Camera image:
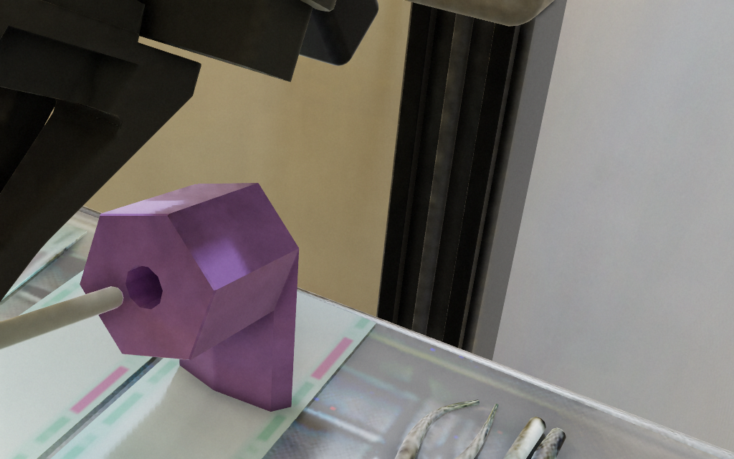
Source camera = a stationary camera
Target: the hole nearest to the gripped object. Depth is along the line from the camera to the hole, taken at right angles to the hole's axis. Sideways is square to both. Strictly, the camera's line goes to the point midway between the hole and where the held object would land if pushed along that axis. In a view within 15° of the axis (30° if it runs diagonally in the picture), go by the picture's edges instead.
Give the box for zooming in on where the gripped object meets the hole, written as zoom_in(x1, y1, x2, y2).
zoom_in(20, 200, 190, 370)
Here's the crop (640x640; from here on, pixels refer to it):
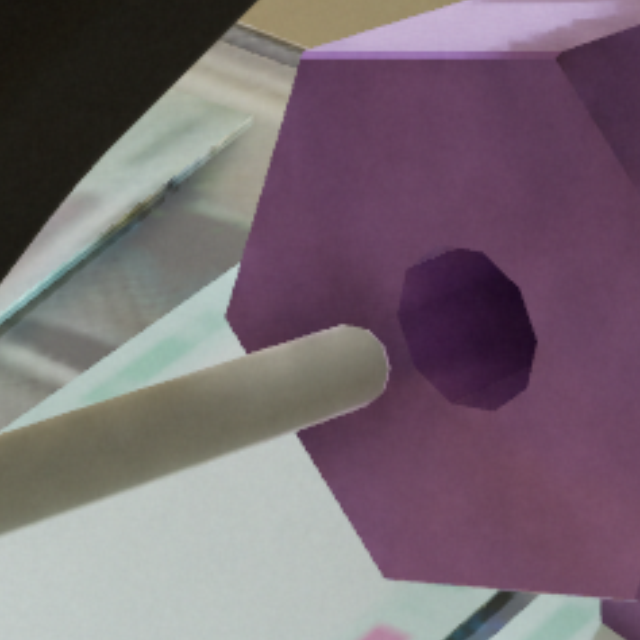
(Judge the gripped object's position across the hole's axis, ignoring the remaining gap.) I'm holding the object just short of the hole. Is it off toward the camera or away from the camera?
It's off away from the camera.
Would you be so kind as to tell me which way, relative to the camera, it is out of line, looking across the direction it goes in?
Away from the camera
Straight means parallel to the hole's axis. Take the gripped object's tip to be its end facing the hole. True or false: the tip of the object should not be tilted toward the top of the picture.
False
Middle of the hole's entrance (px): (466, 328)
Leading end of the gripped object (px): (362, 362)
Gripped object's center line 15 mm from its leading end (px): (187, 421)
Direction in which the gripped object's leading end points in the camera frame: [0.45, -0.17, 0.88]
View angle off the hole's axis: 43.1 degrees
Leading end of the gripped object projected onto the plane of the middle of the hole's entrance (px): (412, 340)
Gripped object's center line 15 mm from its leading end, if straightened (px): (193, 436)
